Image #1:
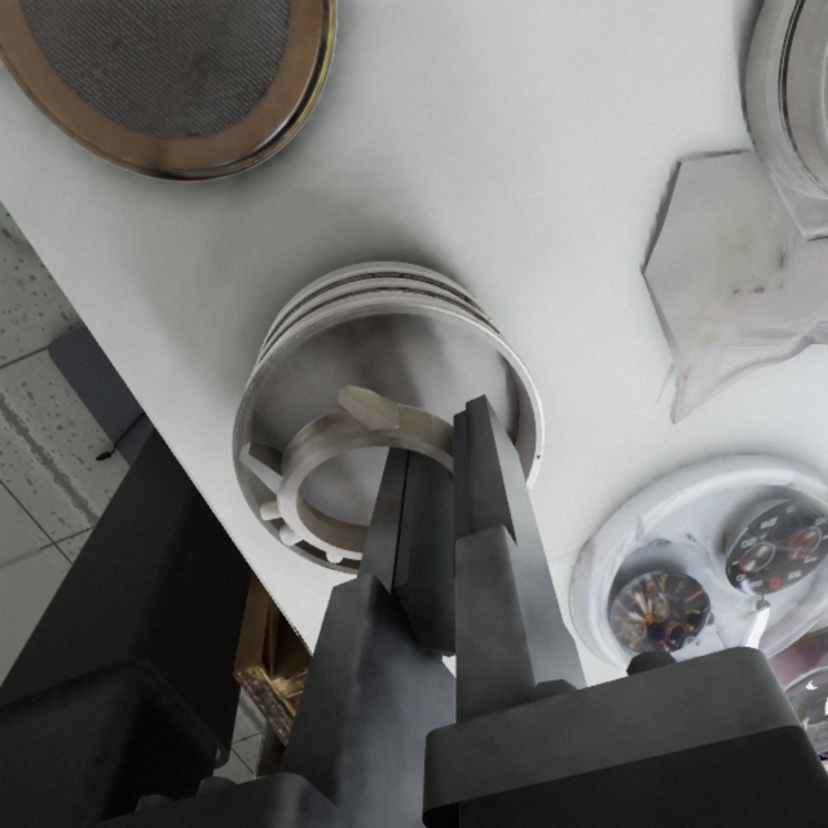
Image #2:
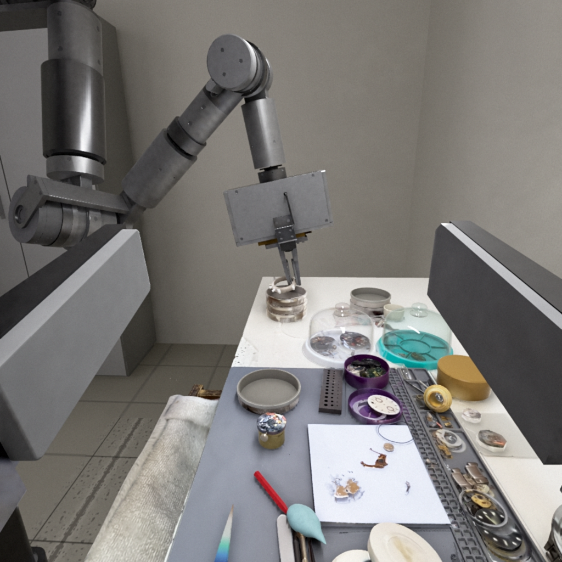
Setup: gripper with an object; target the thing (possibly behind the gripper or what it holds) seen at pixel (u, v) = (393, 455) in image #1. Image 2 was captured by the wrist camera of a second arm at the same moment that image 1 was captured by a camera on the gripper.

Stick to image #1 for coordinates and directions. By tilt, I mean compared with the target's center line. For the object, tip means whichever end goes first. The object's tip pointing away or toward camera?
toward
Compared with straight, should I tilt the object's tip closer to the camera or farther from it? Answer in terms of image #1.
Farther from the camera.
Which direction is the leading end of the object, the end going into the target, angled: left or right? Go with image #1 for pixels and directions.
right
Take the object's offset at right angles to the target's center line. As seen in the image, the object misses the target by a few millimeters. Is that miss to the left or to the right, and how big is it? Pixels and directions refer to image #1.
To the left, 3.5 mm
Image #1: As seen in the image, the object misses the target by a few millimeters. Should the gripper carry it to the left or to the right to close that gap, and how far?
To the right, 3.5 mm
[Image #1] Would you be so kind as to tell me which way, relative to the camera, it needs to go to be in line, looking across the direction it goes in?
Away from the camera
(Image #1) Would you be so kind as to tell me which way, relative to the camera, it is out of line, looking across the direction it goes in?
Toward the camera
